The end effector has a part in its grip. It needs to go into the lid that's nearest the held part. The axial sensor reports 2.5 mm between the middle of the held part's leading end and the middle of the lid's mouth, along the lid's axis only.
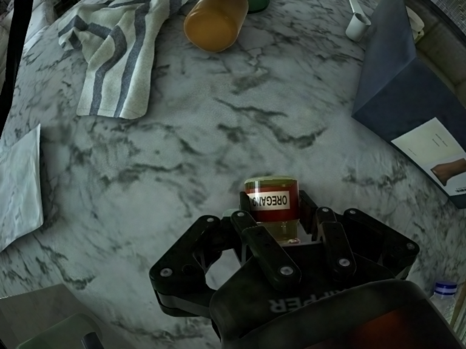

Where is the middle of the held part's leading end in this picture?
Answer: (273, 237)

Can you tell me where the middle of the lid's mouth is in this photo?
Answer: (273, 240)

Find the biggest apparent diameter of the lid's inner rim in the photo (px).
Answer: 50 px

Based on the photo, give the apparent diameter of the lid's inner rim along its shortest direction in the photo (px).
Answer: 7 px

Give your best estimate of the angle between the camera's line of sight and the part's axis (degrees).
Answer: 81°

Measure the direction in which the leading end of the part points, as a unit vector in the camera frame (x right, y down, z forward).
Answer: [0.04, 0.99, -0.16]

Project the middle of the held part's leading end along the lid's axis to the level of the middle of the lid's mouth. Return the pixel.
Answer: (273, 240)

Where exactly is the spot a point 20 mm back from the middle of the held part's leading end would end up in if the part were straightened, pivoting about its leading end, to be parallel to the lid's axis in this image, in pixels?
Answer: (272, 213)

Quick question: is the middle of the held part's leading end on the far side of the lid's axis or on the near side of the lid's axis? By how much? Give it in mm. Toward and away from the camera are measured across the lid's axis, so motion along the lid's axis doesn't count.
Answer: Can't tell exactly from this view: probably between 9.0 mm to the near side and 15.0 mm to the far side. I'd look again from closer, or from another side.

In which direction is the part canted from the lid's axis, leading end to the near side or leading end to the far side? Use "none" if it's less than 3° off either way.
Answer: none
